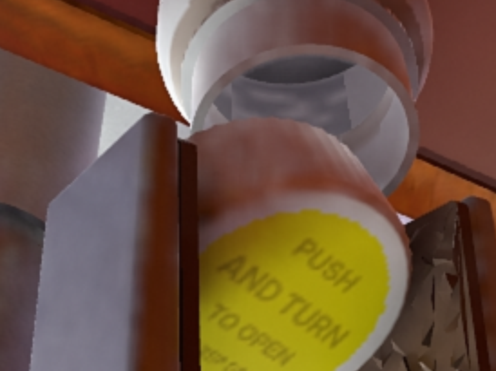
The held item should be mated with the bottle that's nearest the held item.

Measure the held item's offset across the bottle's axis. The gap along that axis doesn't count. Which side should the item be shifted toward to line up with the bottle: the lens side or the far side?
the lens side

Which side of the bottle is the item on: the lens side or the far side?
the far side

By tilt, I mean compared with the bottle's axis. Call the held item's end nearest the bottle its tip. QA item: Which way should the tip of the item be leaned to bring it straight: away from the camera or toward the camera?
The tip should be leaned 3° toward the camera.

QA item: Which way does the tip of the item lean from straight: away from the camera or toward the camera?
The tip leans 3° away from the camera.

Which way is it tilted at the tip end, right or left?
left

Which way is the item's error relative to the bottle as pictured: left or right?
Left

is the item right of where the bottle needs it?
no

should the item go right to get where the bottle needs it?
yes
